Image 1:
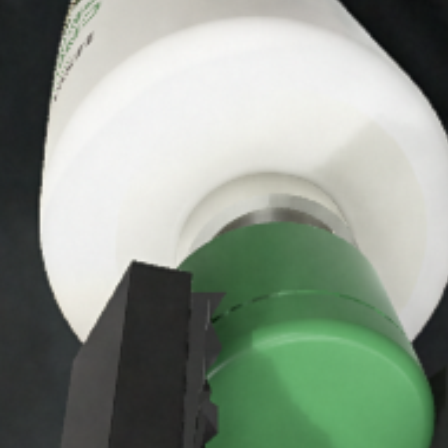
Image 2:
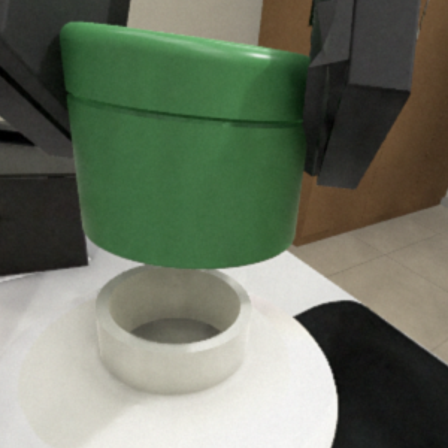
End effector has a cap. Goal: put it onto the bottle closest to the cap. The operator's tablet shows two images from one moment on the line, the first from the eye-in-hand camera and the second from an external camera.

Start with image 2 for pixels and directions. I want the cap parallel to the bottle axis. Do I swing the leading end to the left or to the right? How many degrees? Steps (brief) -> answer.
Leading end at (194, 226)
20 mm back along its center line: (196, 86)
If it were straight, that would be at (201, 90)
The difference has a component of 5.0 px to the left
At about 7.72 px/mm, that's 5.0 / 7.72 = 0.6 mm
Its rear end leans asin(0.6 / 20) = 2° that way, so its leading end points to the right
Answer: 2° left
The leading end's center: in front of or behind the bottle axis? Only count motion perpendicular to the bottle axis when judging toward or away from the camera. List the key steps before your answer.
Image 2: leading end at (194, 226), bottle at (177, 301)
Image 1: leading end at (270, 329), bottle at (273, 280)
Let g be the gap along the axis, d the offset away from image 2's camera, and s the offset to the right in image 2
s ≈ 2.3 mm
In image 2 it looks 12.0 mm out along the axis: 0.8 g + 0.6 d - 0.01 s = 12.0
In image 1 it looks 5.9 mm out along the axis: 0.41 g + 0.84 d - 0.36 s = 5.9
Solving: g = 14.2 mm, d = 1.1 mm
Answer: Behind
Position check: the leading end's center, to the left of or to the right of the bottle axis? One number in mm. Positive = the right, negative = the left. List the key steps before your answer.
Leading end at (194, 226), bottle at (177, 301)
Gap along the axis ≈ 14.2 mm
Pushed straight on, it lands at (190, 298)
Its miss has a component of 13.3 px to the right
Scale that way ≈ 5.85 px/mm
Offset = 13.3 / 5.85 = 2.3 mm
Answer: +2.3
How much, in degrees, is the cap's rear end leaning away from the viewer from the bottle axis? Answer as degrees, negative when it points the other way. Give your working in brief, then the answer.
Leading end at (194, 226)
20 mm back along its center line: (196, 86)
If it were straight, that would be at (201, 90)
The difference has a component of 3.5 px away from the viewer
At about 1.52 px/mm, that's 3.5 / 1.52 = 2.3 mm
Its rear end leans asin(2.3 / 20) = 7° that way, so its leading end points toward the viewer
Answer: +7
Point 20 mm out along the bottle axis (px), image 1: (294, 341)
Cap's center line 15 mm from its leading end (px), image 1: (288, 393)
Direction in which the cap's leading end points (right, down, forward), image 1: [-0.17, -0.57, 0.80]
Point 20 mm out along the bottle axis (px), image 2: (180, 193)
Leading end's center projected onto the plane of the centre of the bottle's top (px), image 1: (257, 287)
